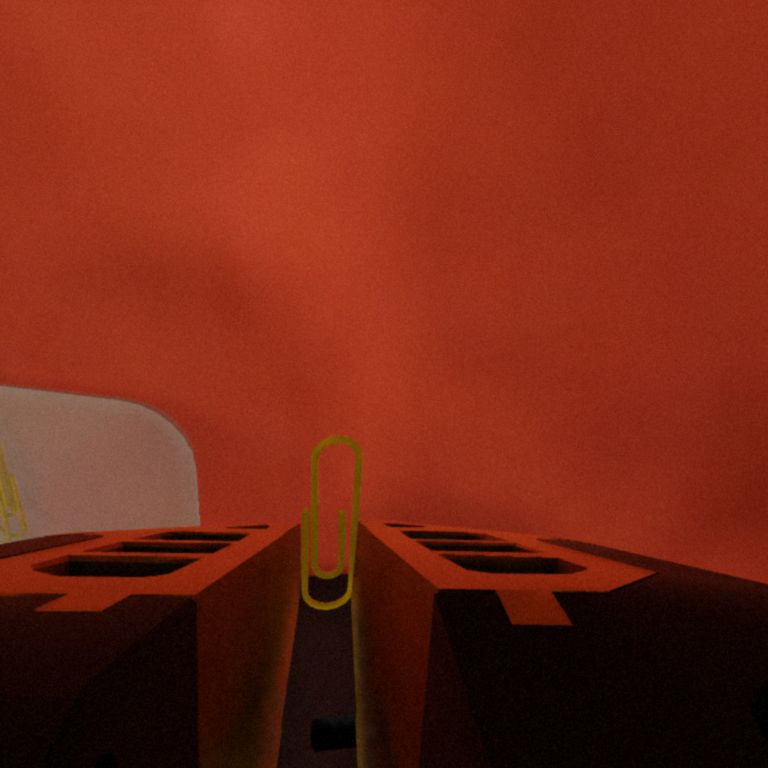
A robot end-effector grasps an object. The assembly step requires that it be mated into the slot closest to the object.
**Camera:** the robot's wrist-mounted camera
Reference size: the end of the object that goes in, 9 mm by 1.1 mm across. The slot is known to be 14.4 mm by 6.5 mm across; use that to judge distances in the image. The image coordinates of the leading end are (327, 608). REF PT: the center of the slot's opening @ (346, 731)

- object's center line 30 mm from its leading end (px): (330, 464)
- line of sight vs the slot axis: 31 degrees
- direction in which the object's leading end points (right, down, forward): [-0.06, 0.90, 0.44]
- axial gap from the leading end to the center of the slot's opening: 34 mm
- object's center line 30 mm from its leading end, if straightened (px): (333, 466)
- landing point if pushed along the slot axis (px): (322, 729)
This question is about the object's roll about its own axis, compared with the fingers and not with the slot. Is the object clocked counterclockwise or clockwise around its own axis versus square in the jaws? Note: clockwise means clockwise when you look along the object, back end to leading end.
counterclockwise
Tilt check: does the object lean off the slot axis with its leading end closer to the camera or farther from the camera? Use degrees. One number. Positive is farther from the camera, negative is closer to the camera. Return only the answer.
-1
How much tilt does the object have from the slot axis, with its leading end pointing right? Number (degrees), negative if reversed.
1
